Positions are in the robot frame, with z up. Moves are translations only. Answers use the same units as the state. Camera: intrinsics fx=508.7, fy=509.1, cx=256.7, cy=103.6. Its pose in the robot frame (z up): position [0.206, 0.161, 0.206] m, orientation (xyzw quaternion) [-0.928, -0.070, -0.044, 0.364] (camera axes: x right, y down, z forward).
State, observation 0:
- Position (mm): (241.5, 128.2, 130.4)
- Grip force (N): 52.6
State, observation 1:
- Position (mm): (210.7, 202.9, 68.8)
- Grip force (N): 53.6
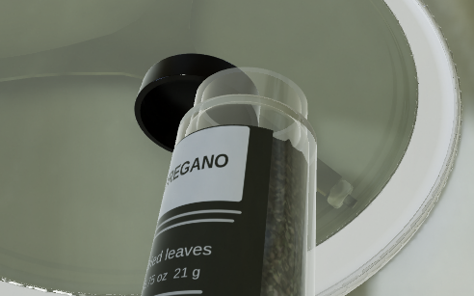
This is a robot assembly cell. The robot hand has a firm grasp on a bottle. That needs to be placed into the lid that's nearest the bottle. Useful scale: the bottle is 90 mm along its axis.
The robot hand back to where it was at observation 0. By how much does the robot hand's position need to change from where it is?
(30.8, -74.7, 61.6)
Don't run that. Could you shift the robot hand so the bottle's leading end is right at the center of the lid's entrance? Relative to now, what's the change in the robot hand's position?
(-18.4, 2.2, -15.3)
